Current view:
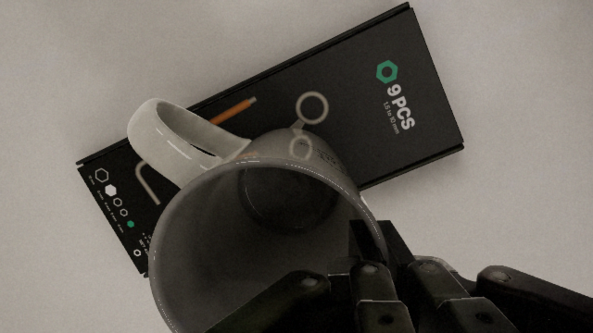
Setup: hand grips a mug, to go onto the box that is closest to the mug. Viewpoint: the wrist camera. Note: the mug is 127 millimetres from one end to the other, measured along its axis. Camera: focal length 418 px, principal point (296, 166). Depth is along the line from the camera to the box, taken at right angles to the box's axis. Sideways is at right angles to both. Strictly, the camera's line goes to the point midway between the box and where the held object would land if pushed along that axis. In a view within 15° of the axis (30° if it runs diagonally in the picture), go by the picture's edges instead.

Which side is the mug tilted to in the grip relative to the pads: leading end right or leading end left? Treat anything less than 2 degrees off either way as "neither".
Right
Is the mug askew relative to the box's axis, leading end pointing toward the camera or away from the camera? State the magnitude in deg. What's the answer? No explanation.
3 degrees away
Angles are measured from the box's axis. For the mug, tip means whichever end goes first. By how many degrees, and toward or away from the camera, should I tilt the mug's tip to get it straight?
3 degrees, toward the camera.
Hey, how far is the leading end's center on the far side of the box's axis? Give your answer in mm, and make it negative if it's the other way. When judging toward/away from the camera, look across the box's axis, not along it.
5.1
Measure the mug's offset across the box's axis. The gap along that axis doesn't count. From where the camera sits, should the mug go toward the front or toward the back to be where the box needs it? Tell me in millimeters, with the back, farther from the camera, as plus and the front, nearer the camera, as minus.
-5.1 mm
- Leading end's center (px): (289, 182)
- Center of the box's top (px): (261, 156)
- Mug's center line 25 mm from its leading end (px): (287, 193)
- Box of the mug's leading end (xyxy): [235, 128, 344, 232]
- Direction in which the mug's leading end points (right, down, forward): [0.04, -0.22, 0.97]
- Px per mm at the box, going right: 1.5
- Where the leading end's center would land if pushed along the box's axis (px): (290, 177)
